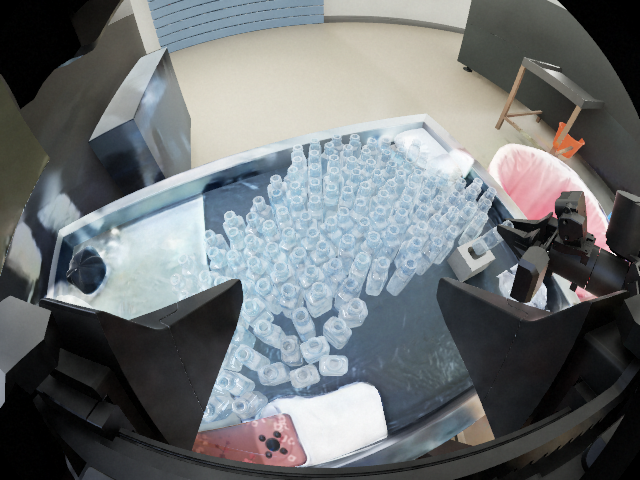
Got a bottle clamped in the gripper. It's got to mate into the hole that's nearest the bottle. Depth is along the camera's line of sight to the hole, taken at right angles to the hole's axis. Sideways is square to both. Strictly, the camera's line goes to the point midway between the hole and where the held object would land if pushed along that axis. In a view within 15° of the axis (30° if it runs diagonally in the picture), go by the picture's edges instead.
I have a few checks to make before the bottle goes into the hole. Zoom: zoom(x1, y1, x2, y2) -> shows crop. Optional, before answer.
zoom(440, 190, 540, 290)
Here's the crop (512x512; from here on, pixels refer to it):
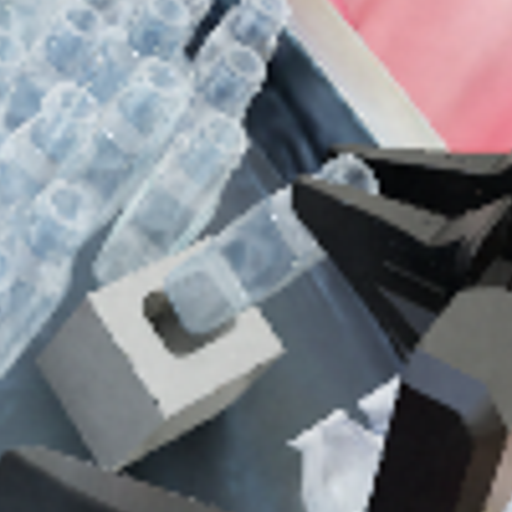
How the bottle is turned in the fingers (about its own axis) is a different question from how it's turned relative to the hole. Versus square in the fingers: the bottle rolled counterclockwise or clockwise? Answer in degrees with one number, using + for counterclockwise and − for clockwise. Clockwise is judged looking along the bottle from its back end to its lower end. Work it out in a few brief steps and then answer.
Across its lower end, its midline runs from (188, 264) to (220, 324)
Square in the fingers, that would run from (185, 266) to (224, 321)
So it's rolled about 10° clockwise
Answer: -10
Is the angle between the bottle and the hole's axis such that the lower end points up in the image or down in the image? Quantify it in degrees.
9 degrees up
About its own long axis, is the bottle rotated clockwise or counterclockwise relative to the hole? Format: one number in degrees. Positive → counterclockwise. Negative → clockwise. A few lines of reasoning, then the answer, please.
Across its lower end, its midline runs from (188, 264) to (220, 324)
Matched to the hole, that would run from (189, 264) to (220, 324)
So it's rolled about 1° counterclockwise
Answer: 1
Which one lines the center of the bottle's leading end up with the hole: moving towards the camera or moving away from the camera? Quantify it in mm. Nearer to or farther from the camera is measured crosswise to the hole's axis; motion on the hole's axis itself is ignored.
Can't tell exactly from this view: probably between 13.0 mm towards and 3.0 mm towards. A closer look or another angle would help.
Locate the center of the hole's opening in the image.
(190, 313)
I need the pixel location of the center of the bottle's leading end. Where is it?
(204, 294)
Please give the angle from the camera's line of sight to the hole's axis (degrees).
43
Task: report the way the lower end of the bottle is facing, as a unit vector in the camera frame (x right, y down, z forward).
[-0.07, 0.41, 0.91]
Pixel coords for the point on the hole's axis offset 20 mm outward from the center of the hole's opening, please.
(218, 281)
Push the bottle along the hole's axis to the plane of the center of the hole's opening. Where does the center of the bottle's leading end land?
(197, 302)
